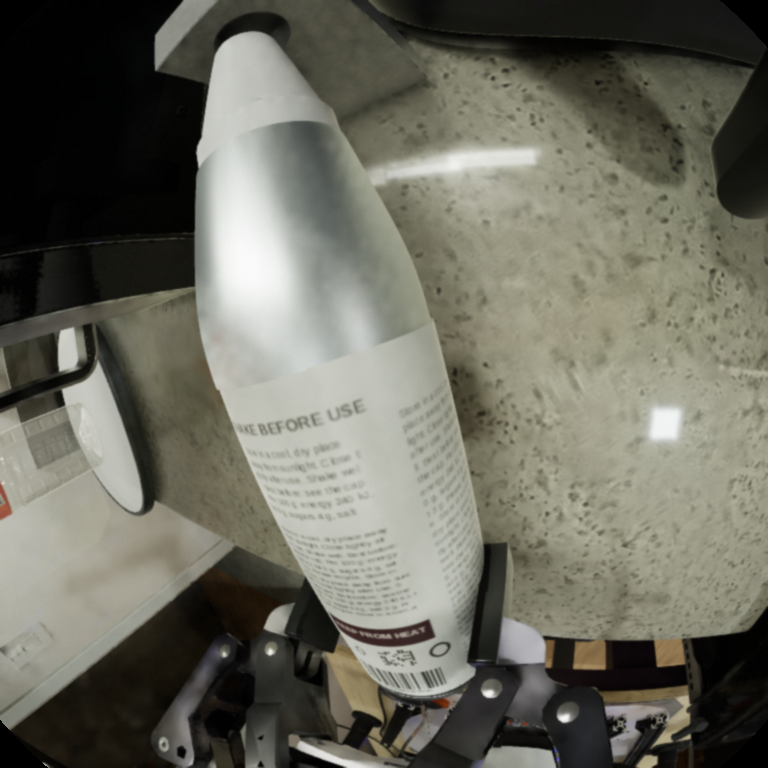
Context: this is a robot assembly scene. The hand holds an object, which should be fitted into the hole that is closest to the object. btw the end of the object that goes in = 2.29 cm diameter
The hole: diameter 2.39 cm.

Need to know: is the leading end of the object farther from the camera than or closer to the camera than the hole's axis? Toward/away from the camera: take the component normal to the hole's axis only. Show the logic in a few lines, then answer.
Leading end at (244, 48), hole at (252, 39)
Gap along the axis ≈ 6.6 mm
Pushed straight in, it lands at (242, 35)
Its miss has a component of 6.1 px closer to the camera
Scale that way ≈ 2.13 px/mm
Offset = 6.1 / 2.13 = 2.9 mm
Answer: closer

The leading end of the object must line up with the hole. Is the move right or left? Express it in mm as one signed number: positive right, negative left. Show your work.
Leading end at (244, 48), hole at (252, 39)
Gap along the axis ≈ 6.6 mm
Pushed straight in, it lands at (242, 35)
Its miss has a component of 9.2 px left
Scale that way ≈ 3.36 px/mm
Offset = 9.2 / 3.36 = 2.7 mm
Answer: 2.7

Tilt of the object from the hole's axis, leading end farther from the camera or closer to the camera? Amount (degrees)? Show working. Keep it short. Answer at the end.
If it were straight, the object would be seen about 42° from end-on
It's seen about 45° from end-on
Its rear end leans 45 - 42 = 3° farther from the camera, so its leading end points closer to the camera
Answer: 3° closer

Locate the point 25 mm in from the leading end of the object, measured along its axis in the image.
(257, 106)

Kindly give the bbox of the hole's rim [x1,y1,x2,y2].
[213, 11, 290, 64]

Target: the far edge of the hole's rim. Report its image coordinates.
(257, 62)

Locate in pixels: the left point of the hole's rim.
(214, 50)

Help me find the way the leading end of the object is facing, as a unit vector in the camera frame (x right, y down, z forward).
[-0.27, -0.93, -0.23]

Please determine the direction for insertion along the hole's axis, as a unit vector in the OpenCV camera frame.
[-0.28, -0.94, -0.18]

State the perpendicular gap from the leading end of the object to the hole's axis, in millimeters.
4.0
